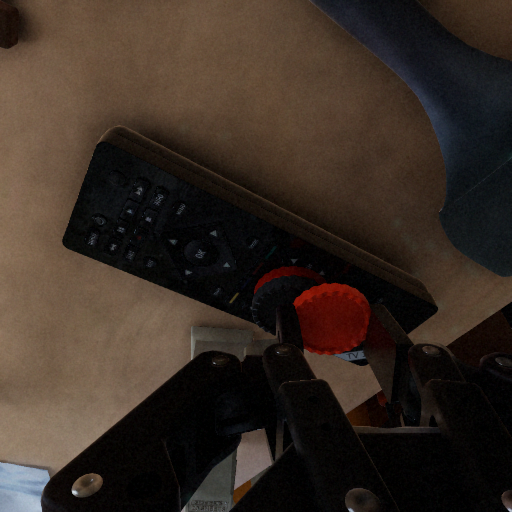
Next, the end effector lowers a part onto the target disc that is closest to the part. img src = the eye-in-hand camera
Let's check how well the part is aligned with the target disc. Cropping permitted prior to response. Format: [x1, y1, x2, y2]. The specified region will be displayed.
[230, 210, 460, 440]
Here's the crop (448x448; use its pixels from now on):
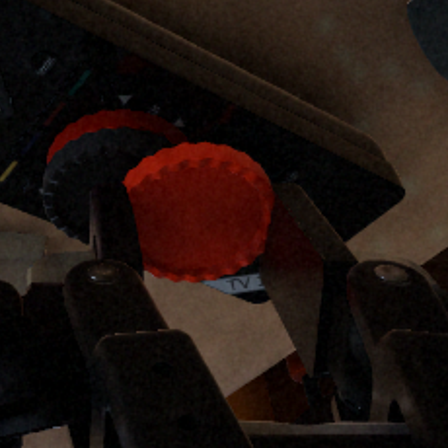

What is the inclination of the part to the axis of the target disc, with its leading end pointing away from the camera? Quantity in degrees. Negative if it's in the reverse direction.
8

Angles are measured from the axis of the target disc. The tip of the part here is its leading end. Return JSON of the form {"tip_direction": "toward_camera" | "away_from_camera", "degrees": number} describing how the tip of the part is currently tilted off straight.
{"tip_direction": "away_from_camera", "degrees": 8}

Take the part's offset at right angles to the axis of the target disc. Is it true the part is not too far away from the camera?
Yes

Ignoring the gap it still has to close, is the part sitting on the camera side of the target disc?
Yes
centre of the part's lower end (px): (192, 204)
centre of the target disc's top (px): (119, 201)
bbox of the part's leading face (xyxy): [114, 140, 272, 262]
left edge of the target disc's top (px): (43, 208)
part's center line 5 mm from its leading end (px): (196, 220)
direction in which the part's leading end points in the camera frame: [0.00, -0.53, 0.85]
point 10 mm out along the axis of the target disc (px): (121, 238)
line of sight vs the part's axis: 41°
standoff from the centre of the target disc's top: 3.6 mm
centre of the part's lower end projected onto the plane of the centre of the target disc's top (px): (190, 191)
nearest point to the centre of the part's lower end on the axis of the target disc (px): (120, 214)
